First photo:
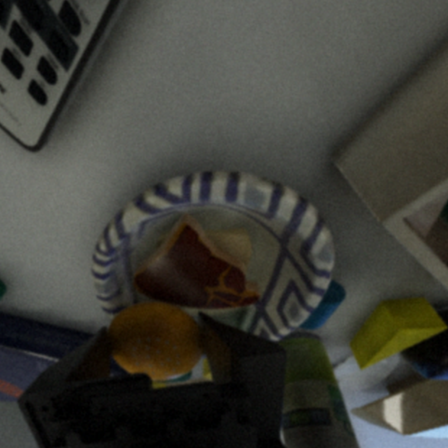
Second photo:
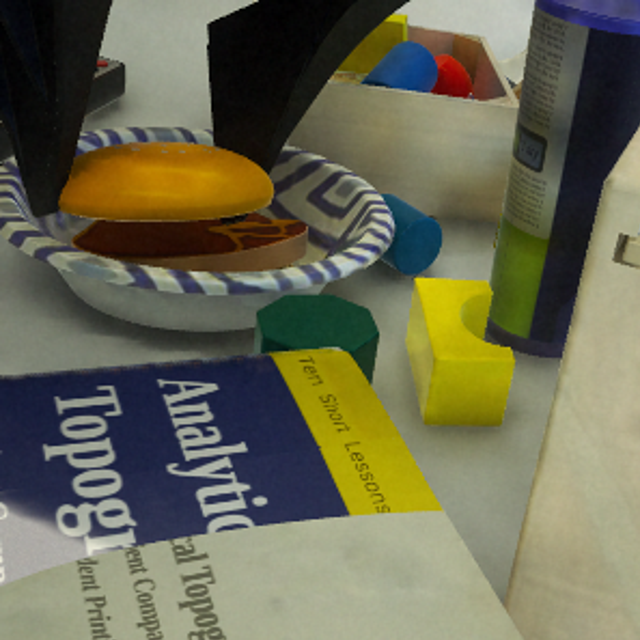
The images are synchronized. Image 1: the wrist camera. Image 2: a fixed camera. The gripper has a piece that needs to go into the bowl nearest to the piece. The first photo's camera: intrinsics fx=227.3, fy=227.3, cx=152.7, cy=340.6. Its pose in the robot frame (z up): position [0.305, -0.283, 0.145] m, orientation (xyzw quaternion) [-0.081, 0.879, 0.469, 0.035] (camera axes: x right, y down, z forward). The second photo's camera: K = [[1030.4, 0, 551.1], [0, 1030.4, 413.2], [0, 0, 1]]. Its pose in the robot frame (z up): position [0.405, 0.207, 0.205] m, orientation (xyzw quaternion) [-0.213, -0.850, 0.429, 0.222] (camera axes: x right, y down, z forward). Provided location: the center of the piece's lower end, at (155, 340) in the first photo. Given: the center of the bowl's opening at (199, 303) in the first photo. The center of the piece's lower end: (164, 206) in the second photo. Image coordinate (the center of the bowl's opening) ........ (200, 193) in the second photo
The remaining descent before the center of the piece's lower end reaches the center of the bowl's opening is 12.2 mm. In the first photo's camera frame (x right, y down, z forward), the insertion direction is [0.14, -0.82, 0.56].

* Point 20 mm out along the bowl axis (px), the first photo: (198, 326)
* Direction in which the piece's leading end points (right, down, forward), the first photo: [0.10, -0.64, 0.76]
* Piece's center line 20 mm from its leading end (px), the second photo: (159, 147)
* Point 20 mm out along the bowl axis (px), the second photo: (201, 144)
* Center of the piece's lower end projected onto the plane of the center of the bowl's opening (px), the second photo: (164, 237)
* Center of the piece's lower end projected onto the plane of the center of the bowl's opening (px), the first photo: (157, 327)
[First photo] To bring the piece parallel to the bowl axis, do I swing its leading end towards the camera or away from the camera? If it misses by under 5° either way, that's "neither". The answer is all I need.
Towards
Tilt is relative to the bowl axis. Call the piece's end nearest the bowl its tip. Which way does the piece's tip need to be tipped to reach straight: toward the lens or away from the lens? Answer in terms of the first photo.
Toward the lens, by 15°.
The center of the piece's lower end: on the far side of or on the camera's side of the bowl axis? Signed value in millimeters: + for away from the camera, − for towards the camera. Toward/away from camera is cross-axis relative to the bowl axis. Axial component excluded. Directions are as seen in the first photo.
32.1
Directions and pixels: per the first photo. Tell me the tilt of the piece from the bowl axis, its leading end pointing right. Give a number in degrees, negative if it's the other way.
-2
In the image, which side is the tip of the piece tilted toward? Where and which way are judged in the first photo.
Left
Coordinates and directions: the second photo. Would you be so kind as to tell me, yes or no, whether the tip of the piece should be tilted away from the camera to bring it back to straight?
Yes
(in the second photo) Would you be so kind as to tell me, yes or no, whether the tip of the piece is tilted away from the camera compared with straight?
No
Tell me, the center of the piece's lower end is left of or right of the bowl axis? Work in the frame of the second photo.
Left
